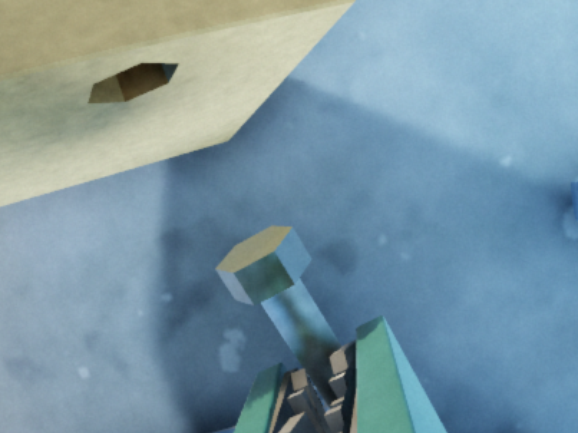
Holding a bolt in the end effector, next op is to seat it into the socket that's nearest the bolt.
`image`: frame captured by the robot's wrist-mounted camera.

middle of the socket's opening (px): (132, 83)
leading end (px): (253, 248)
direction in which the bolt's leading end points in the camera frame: [-0.50, -0.85, -0.15]
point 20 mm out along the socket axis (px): (183, 226)
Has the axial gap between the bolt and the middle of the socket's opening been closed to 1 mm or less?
no
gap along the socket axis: 25.7 mm
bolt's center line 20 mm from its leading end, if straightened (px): (311, 395)
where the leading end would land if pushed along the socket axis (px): (183, 65)
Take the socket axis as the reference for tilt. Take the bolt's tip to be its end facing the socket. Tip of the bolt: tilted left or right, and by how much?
Left by 11°
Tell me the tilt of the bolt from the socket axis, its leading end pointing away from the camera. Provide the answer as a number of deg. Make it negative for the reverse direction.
-20
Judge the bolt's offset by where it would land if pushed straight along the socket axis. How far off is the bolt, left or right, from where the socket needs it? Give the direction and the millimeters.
7.2 mm right
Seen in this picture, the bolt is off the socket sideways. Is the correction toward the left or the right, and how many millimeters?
Toward the left, 7.2 mm
